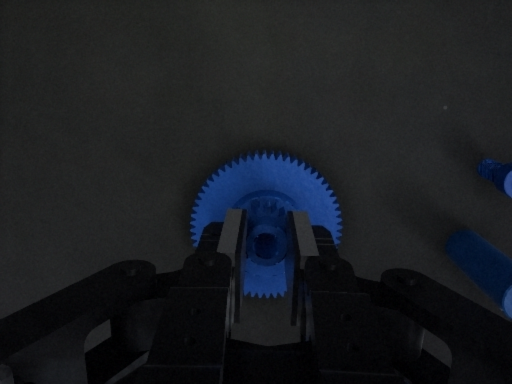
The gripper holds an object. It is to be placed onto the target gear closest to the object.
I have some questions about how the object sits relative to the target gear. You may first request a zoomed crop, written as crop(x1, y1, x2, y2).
crop(160, 130, 360, 330)
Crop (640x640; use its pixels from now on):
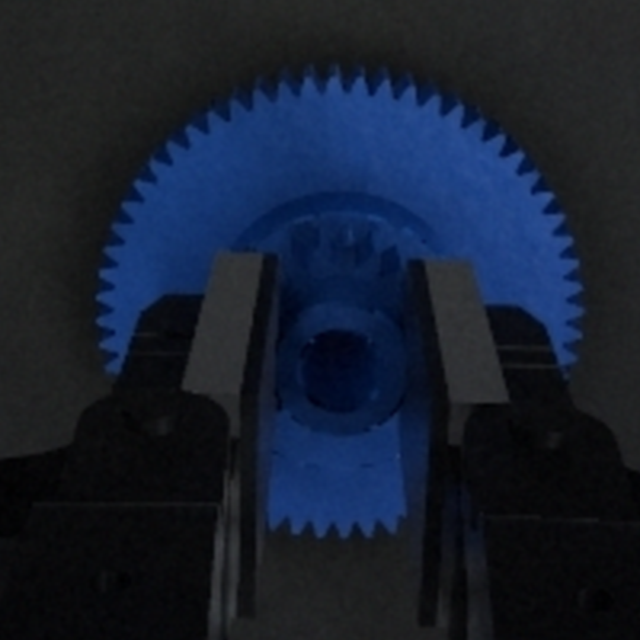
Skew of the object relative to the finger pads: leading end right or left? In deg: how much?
Left, 0.8°
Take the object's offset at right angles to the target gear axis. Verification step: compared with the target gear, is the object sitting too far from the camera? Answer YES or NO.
NO
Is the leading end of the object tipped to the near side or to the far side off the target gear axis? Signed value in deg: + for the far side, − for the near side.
1.4
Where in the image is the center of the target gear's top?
(340, 344)
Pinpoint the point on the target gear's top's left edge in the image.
(202, 347)
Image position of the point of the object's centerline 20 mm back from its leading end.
(340, 370)
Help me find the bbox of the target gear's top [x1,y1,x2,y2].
[204, 213, 475, 471]
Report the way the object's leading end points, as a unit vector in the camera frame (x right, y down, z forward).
[0.00, -0.23, 0.97]
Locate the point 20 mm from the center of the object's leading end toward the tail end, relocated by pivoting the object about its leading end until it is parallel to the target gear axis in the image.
(339, 375)
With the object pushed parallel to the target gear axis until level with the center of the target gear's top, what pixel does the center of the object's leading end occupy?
(337, 309)
